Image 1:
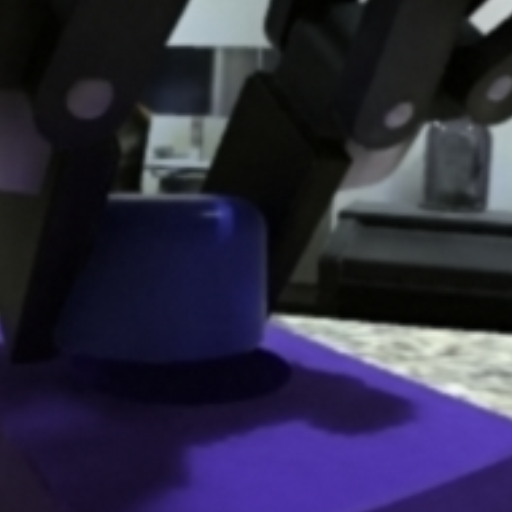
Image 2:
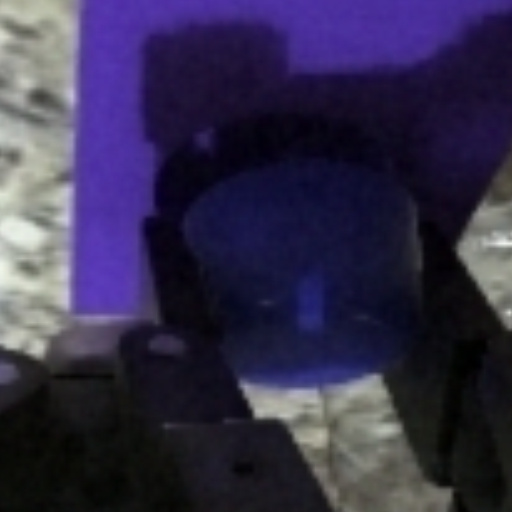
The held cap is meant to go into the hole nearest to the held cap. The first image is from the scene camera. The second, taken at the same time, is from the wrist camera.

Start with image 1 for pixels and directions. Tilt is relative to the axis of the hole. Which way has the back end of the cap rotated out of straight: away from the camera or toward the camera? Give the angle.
Away from the camera, 3.3°
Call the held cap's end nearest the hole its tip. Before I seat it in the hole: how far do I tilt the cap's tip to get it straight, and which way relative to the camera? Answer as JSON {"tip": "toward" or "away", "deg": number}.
{"tip": "away", "deg": 3.3}
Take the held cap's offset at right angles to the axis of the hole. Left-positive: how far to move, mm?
-3 mm
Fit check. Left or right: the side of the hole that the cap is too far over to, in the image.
Left
